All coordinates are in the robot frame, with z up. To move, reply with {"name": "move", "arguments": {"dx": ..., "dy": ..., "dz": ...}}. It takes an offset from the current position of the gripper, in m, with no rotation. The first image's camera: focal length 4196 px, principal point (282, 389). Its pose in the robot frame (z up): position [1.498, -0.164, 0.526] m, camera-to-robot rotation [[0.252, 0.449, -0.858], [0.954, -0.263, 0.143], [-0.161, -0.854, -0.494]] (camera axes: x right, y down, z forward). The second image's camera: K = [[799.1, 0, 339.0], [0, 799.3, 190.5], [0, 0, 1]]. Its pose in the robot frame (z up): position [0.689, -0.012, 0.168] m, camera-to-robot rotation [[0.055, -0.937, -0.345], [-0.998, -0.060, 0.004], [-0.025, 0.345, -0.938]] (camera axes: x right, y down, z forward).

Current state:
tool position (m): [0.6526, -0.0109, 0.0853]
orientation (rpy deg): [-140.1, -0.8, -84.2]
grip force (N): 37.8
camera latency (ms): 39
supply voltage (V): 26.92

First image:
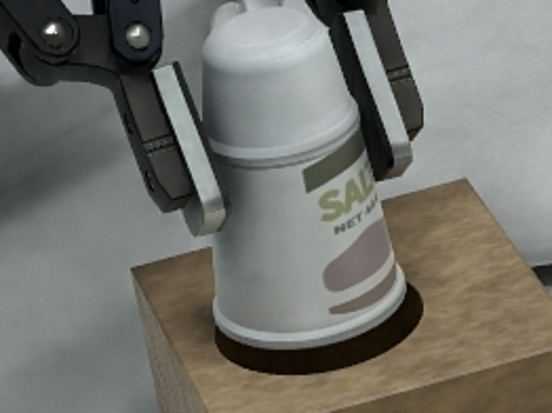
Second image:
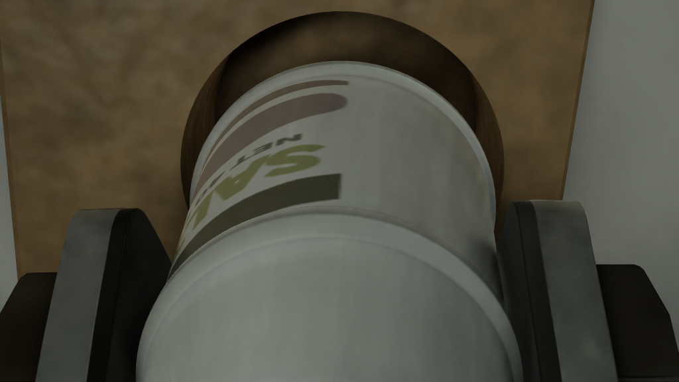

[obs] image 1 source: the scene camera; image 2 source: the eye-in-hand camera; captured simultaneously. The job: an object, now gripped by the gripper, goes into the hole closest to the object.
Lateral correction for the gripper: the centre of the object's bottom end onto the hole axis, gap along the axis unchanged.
{"name": "move", "arguments": {"dx": 0.0044, "dy": 0.0004, "dz": 0.0000}}
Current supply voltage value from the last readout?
26.92 V
